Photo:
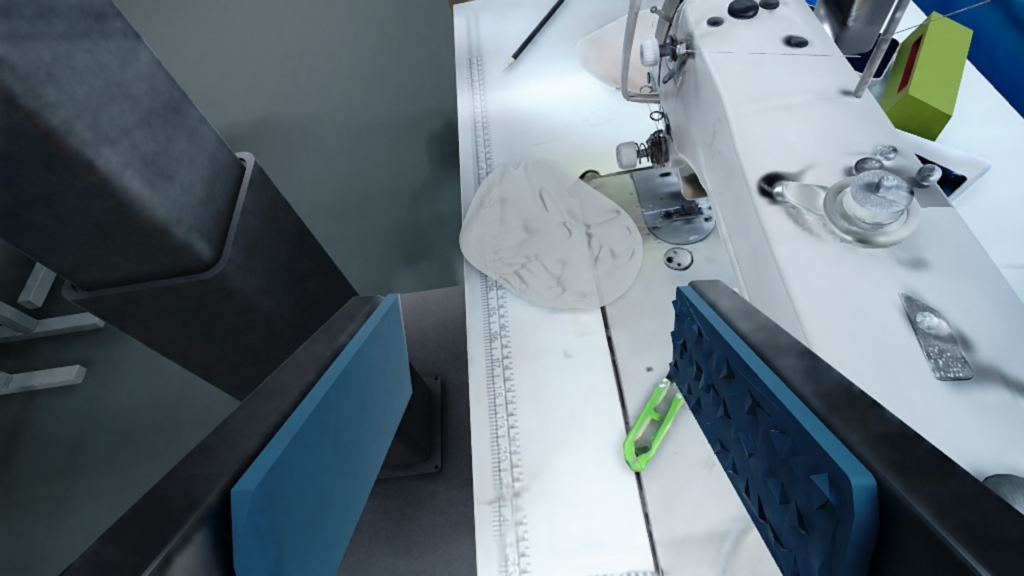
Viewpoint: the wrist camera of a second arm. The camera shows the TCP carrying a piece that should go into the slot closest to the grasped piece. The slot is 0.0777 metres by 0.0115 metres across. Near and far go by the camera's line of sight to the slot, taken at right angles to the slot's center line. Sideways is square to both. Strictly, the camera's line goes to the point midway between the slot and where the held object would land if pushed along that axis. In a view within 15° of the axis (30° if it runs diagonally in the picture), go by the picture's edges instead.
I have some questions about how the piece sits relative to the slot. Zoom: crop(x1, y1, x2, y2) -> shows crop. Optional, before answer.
crop(850, 30, 960, 140)
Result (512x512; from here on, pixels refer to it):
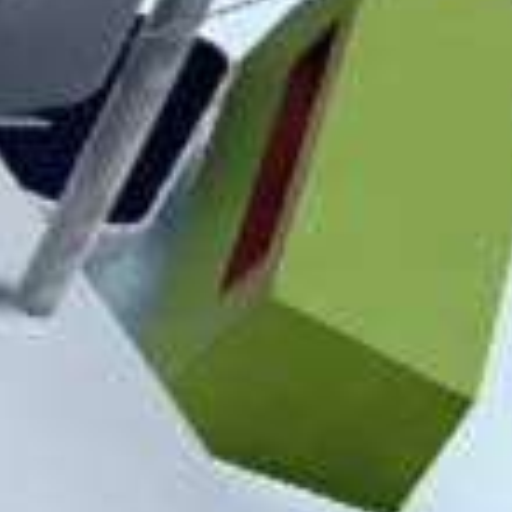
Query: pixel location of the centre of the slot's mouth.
(280, 154)
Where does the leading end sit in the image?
(183, 164)
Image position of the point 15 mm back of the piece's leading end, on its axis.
(114, 136)
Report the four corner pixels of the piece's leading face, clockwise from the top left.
(244, 62), (149, 232), (120, 270), (215, 101)
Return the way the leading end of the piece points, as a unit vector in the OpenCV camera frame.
[0.81, 0.52, -0.27]
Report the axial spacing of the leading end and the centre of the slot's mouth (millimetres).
4
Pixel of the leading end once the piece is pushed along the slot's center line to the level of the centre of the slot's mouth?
(202, 174)
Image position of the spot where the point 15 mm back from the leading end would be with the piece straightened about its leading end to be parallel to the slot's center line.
(120, 132)
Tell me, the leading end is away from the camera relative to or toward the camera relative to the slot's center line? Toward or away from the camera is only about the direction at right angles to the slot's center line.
away
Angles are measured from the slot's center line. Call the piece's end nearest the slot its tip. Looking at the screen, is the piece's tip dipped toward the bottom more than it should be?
No
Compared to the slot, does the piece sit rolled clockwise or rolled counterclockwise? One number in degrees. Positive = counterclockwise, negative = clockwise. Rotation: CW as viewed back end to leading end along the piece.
0
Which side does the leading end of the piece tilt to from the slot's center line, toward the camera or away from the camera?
toward
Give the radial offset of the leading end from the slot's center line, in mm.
38
